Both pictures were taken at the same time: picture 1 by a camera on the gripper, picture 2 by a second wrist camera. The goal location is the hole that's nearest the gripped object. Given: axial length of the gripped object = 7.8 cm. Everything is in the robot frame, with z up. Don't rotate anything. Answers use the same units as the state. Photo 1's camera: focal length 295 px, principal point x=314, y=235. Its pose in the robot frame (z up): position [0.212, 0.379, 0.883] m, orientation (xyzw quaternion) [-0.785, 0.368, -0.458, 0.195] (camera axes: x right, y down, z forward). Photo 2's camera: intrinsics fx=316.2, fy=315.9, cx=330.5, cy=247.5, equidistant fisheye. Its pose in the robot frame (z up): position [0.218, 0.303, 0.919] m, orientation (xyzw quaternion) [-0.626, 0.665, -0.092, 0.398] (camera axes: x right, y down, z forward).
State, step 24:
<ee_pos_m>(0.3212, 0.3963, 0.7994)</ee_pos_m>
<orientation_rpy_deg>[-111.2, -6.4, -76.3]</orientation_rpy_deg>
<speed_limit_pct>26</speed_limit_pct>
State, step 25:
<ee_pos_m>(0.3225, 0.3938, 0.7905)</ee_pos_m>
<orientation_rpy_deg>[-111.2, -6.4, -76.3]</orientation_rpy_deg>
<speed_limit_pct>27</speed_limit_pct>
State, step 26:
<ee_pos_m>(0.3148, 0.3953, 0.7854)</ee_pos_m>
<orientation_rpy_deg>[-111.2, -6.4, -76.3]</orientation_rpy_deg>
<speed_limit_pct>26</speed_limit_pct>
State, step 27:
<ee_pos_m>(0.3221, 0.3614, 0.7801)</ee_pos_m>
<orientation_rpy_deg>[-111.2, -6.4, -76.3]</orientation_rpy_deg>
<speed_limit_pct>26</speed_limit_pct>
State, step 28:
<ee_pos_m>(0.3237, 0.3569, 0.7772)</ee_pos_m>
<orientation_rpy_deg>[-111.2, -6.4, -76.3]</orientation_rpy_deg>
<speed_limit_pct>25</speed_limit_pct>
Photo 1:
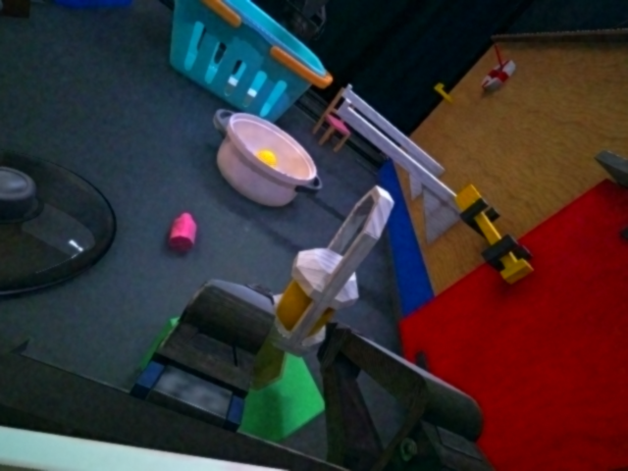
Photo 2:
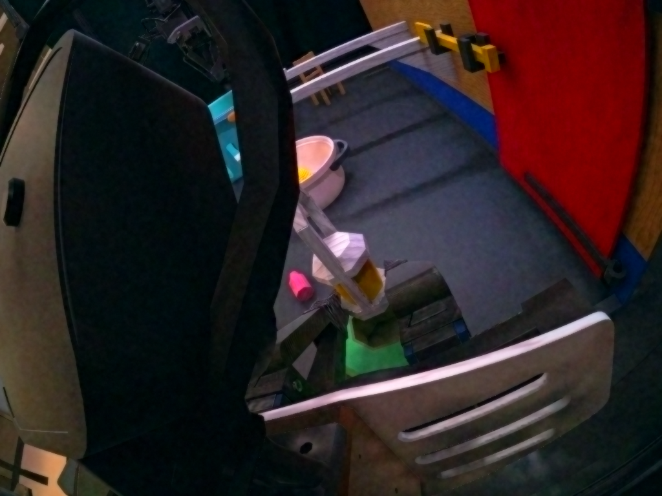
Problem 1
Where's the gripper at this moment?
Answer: (0.3237, 0.3569, 0.7772)
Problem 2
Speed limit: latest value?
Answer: 25%
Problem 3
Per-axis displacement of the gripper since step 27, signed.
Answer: (0.0016, -0.0045, -0.0029)
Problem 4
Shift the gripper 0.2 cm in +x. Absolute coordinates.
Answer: (0.3257, 0.3569, 0.7772)
